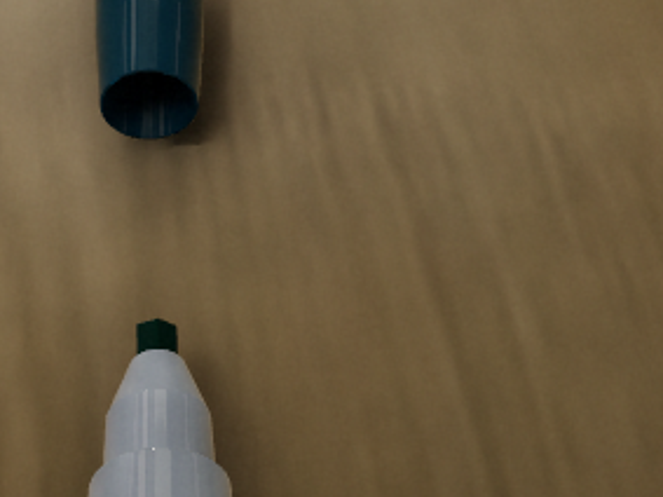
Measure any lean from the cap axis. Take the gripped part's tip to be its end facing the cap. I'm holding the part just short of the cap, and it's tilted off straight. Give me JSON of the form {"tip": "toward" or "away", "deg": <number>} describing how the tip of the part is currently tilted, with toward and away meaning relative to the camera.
{"tip": "away", "deg": 3}
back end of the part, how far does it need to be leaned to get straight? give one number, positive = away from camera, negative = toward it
+3°
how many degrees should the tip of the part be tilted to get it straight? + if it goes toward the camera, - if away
+3°
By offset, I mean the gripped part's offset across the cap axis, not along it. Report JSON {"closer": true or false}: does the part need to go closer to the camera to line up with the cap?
{"closer": false}
